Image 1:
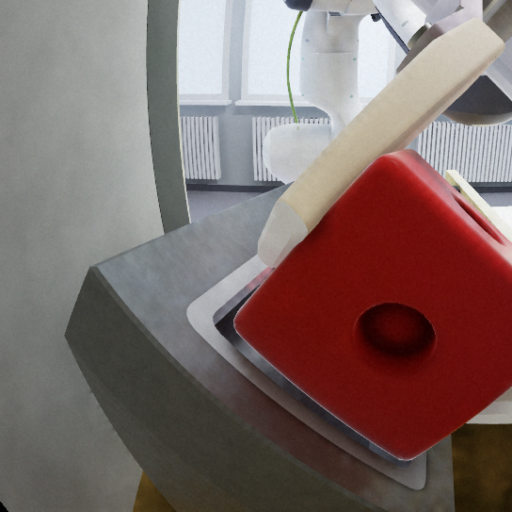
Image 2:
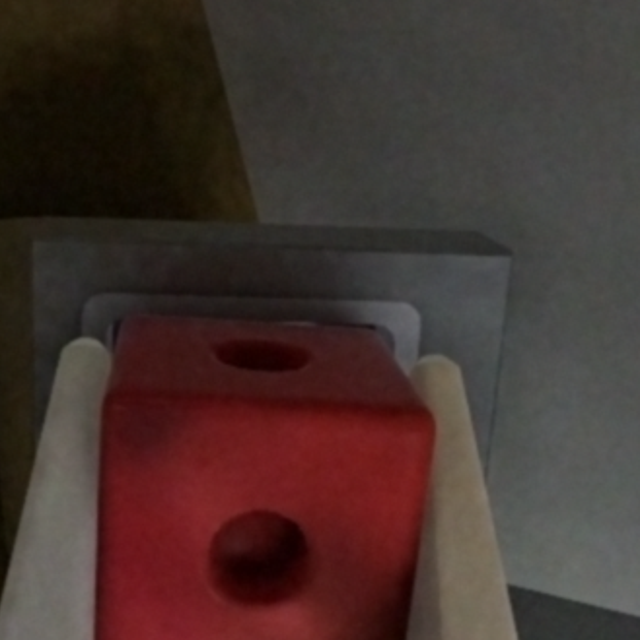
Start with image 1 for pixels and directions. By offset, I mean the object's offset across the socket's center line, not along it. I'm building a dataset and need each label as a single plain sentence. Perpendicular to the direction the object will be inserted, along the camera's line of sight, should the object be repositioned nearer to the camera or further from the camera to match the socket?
It should be repositioned further from the camera.
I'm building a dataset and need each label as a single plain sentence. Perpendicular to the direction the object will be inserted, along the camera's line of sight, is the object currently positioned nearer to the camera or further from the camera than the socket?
It is positioned nearer to the camera.
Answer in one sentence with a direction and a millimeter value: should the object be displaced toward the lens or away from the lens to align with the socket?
It should be displaced 2.8 mm away from the lens.
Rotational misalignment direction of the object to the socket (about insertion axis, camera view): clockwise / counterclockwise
clockwise
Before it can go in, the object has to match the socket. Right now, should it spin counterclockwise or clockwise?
counterclockwise
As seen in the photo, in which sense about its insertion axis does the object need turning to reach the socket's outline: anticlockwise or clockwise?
anticlockwise
